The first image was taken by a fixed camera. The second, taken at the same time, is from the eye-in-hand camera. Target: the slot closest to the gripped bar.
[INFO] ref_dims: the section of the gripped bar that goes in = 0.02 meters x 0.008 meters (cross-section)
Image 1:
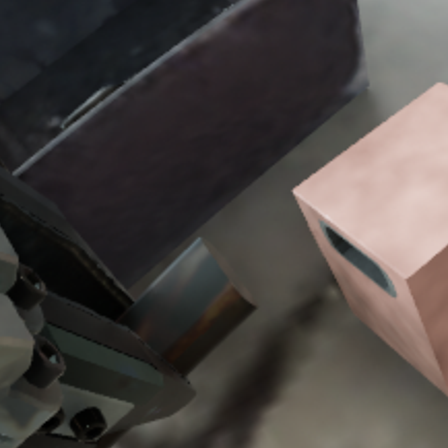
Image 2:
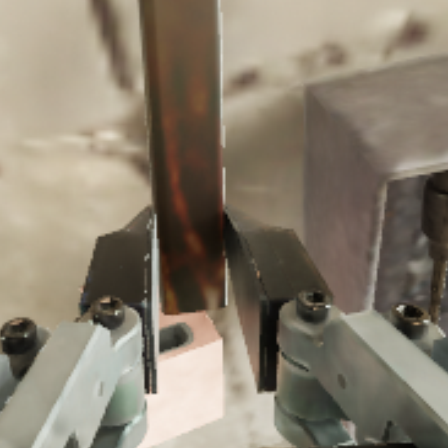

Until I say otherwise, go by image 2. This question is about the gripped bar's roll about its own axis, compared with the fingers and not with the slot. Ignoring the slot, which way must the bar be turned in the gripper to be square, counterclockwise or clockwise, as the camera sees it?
It must be turned clockwise in the gripper.
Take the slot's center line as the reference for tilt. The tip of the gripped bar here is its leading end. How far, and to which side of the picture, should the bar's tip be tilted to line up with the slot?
2° to the right
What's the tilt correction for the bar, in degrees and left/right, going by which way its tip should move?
2° right
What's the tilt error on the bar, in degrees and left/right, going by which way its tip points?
2° left
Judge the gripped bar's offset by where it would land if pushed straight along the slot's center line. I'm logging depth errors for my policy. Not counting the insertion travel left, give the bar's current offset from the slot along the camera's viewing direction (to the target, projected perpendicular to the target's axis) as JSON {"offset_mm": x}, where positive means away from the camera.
{"offset_mm": -5.6}
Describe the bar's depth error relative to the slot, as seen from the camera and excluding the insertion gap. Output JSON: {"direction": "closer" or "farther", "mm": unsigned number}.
{"direction": "closer", "mm": 5.6}
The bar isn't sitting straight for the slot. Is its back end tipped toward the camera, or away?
Away
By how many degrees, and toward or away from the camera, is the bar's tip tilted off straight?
15 degrees, toward the camera.
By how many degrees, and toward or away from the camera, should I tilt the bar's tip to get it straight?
15 degrees, away from the camera.
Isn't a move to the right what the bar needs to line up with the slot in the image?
No
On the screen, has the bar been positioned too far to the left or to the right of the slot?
It has been positioned too far to the right.
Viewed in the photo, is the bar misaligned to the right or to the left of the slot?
Right
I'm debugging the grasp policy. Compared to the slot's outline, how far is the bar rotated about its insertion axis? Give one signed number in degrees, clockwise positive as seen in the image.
10°
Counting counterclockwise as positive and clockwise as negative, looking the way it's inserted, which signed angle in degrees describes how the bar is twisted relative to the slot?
-10°
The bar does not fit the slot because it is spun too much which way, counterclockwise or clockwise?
clockwise
